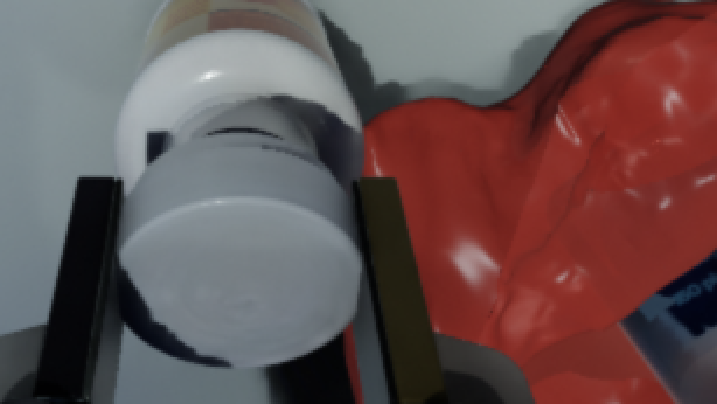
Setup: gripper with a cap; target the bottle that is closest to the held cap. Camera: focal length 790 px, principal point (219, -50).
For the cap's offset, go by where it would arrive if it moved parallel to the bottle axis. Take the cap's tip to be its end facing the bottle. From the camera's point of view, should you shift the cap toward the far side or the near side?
The far side
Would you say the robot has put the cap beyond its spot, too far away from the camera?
No
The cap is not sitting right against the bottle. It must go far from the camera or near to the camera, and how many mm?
Far from the camera, by 8 mm.
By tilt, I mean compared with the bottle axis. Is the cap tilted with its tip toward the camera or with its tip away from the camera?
It's tilted 19° with its tip toward the camera.
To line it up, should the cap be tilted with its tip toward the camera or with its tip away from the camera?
Tilt it 19° with its tip away from the camera.
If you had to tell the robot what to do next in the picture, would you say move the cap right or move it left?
I'd say move it right.
